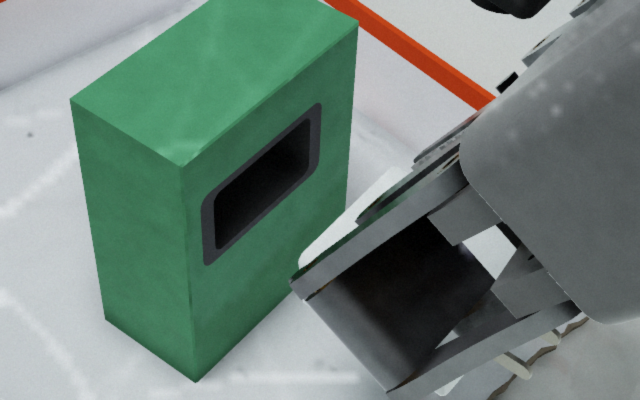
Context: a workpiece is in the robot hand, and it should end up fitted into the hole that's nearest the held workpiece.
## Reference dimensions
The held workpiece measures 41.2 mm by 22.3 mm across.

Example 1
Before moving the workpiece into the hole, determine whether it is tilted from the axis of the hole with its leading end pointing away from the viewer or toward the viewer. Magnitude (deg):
3 degrees away
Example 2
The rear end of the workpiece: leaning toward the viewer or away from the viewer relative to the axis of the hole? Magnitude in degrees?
3 degrees toward
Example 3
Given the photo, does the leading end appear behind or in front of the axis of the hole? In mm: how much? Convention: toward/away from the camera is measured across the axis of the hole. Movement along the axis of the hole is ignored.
1.6 mm in front
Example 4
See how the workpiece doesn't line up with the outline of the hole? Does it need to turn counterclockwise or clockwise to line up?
clockwise
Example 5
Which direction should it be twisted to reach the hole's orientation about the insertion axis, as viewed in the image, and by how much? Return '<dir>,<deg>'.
clockwise,6
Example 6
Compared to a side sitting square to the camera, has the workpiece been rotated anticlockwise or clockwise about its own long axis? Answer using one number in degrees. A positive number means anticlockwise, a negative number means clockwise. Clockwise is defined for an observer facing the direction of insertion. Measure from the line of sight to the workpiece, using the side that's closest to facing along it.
-30
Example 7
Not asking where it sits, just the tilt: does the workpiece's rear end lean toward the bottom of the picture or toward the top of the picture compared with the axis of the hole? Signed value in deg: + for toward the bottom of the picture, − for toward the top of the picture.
1
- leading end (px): [348, 233]
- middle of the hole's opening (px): [263, 183]
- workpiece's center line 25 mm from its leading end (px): [421, 279]
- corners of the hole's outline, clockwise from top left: [213, 197], [310, 114], [308, 171], [215, 253]
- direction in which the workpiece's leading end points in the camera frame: [-0.76, -0.47, 0.44]
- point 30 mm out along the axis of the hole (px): [348, 234]
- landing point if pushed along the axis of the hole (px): [261, 181]
